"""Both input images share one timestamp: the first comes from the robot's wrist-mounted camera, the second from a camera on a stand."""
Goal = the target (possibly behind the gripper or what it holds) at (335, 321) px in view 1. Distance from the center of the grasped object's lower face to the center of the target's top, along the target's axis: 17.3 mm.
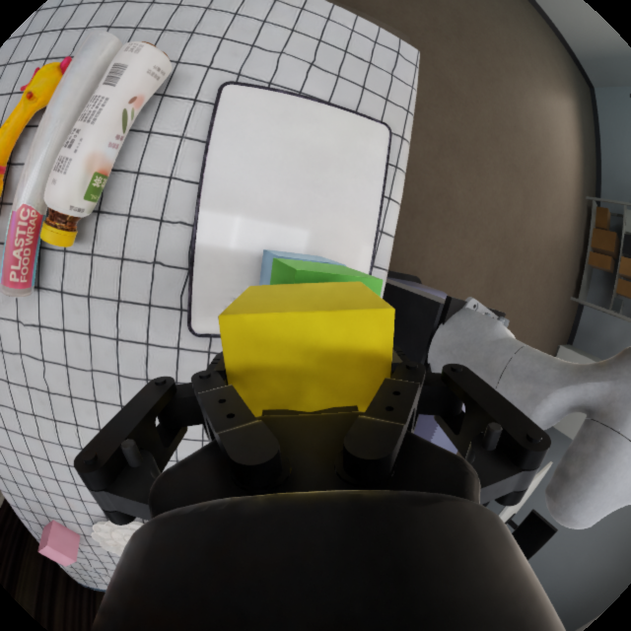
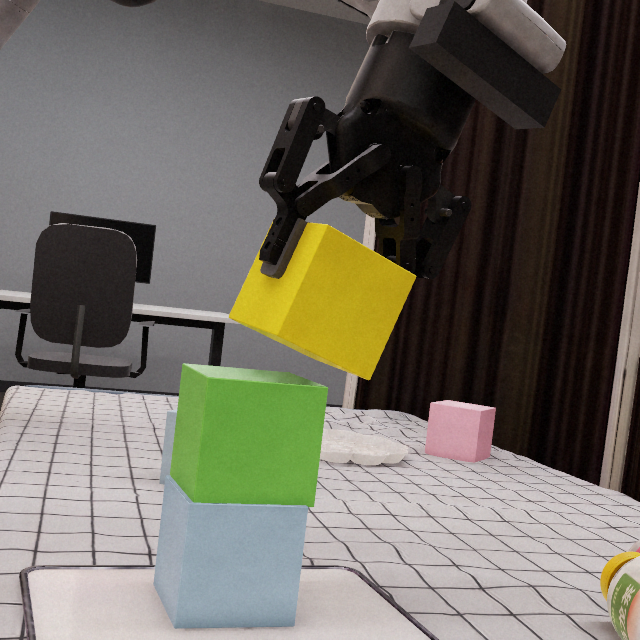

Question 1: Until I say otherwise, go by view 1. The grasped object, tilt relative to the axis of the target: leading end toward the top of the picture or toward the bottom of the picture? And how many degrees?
3 degrees down
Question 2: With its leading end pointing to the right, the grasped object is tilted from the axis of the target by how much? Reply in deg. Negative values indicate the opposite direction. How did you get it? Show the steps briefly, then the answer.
Leading end at (307, 336)
50 mm back along its center line: (309, 370)
If it were straight, that would be at (340, 372)
The difference has a component of 30.2 px to the left
At about 1.89 px/mm, that's 30.2 / 1.89 = 16.0 mm
Its tail end leans asin(16.0 / 50) = 19° that way, so its leading end points to the right
Answer: 19
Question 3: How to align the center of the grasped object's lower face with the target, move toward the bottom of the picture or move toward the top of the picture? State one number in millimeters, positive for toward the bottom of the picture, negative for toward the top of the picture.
-1.0
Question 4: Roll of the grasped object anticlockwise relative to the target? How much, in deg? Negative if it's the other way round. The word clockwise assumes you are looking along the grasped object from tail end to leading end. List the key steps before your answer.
Across its leading end, its midline runs from (253, 338) to (360, 333)
Matched to the target, that would run from (253, 329) to (359, 342)
So it's rolled about 10° anticlockwise
Answer: 10
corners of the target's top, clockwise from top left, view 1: (295, 269), (384, 278), (366, 362), (283, 365)
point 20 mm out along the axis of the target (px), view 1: (348, 330)
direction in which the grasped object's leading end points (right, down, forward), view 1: [-0.04, -0.27, 0.96]
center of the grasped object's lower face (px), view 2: (296, 348)
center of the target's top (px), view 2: (252, 374)
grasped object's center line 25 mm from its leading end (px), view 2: (313, 311)
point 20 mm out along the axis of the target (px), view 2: (256, 341)
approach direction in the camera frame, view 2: [-0.11, 0.99, 0.03]
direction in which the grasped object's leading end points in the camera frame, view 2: [-0.41, 0.91, -0.08]
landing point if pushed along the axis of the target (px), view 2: (293, 376)
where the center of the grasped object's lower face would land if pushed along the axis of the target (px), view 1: (299, 327)
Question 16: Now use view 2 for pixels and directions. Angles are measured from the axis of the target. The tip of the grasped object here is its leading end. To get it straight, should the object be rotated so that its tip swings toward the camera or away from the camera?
Away from the camera
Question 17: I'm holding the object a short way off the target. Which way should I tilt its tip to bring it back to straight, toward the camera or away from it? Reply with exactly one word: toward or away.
away
